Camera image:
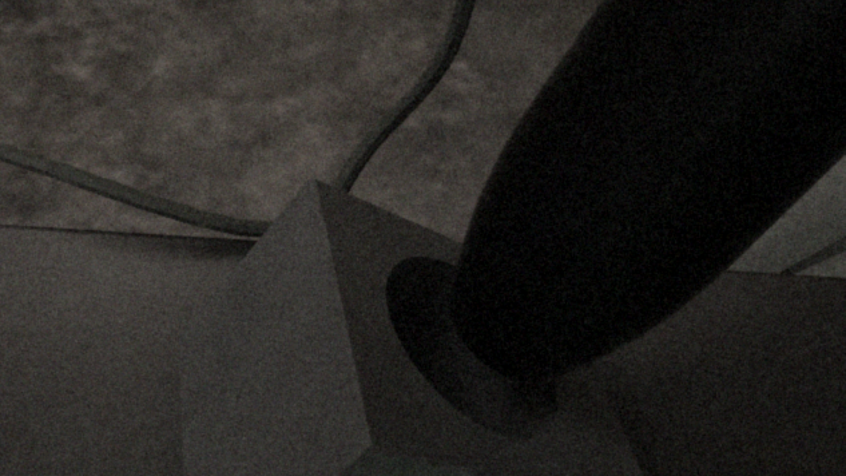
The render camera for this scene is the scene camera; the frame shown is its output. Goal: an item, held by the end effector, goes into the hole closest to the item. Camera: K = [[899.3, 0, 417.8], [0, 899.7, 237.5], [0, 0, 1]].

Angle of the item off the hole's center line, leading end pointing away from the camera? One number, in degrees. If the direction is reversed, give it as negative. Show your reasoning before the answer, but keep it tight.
If it were straight, the item would be seen about 63° from end-on
It's seen about 51° from end-on
Its back end leans 63 - 51 = 12° nearer to the camera, so its leading end points further from the camera
Answer: 12
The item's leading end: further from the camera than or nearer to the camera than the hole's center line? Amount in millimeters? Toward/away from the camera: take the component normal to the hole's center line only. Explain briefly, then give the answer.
Leading end at [506, 329], hole at [474, 342]
Gap along the axis ≈ 3.6 mm
Pushed straight in, it lands at [492, 341]
Its miss has a component of 14.4 px further from the camera
Scale that way ≈ 2.7 px/mm
Offset = 14.4 / 2.7 = 5.3 mm
Answer: Further, 5.3 mm
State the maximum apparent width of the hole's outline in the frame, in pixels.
225 px
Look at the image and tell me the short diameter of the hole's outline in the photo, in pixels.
110 px
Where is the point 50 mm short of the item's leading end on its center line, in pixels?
[678, 126]
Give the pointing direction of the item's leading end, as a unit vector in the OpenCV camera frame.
[-0.44, 0.65, 0.62]
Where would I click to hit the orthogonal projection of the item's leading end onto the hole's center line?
[488, 330]
